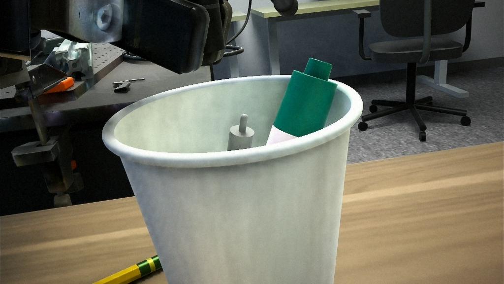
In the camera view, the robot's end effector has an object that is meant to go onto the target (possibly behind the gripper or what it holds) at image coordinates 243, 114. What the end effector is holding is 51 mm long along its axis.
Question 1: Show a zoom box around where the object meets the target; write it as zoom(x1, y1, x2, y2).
zoom(120, 0, 290, 170)
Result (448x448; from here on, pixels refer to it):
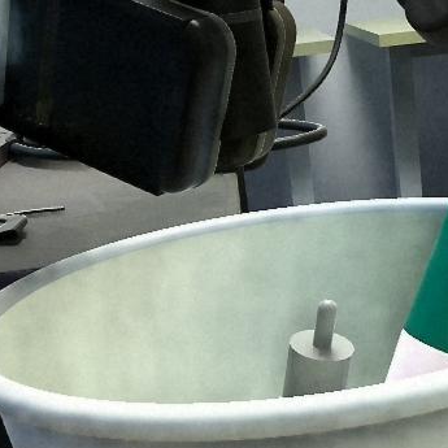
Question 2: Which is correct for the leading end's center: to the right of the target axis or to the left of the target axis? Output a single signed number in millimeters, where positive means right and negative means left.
-9.9
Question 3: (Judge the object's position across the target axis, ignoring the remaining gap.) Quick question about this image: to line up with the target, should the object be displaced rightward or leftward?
It should be displaced rightward.
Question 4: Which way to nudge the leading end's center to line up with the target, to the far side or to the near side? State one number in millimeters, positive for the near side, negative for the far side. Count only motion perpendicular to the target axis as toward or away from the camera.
-0.4
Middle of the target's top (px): (326, 301)
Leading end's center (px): (229, 132)
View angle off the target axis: 73.3°
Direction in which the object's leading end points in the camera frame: [0.11, 0.92, 0.37]
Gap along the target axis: 23.7 mm
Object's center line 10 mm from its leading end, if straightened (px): (217, 49)
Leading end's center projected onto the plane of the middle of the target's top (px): (253, 311)
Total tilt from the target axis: 1.0°
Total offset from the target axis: 9.9 mm
